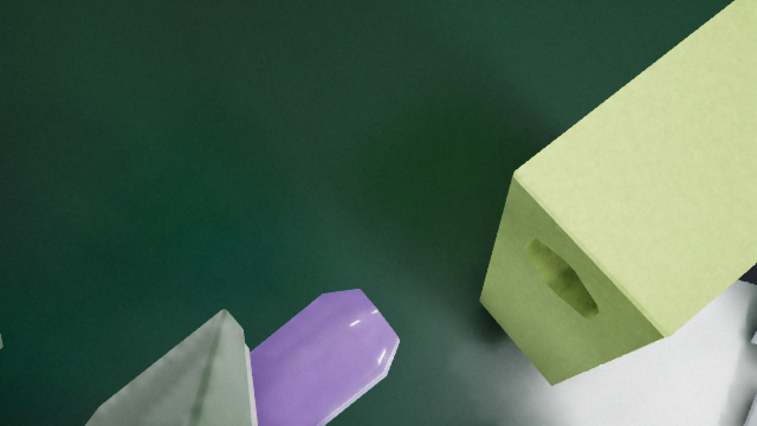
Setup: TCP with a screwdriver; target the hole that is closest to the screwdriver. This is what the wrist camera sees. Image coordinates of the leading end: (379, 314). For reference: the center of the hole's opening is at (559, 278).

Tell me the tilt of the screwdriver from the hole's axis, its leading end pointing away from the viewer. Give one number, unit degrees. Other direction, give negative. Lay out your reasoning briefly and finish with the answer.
If it were straight, the screwdriver would be seen about 88° from end-on
It's seen about 88° from end-on
Its back end leans 88 - 88 = 0°
=> 0
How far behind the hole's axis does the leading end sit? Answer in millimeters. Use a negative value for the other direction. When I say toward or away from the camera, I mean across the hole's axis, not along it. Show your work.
Leading end at (379, 314), hole at (559, 278)
Gap along the axis ≈ 27.8 mm
Pushed straight in, it lands at (515, 208)
Its miss has a component of 11.4 px toward the viewer
Scale that way ≈ 1.75 px/mm
Offset = 11.4 / 1.75 = 6.5 mm
=> -6.5
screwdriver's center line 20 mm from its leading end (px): (277, 397)
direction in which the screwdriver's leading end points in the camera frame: [0.78, -0.61, 0.14]
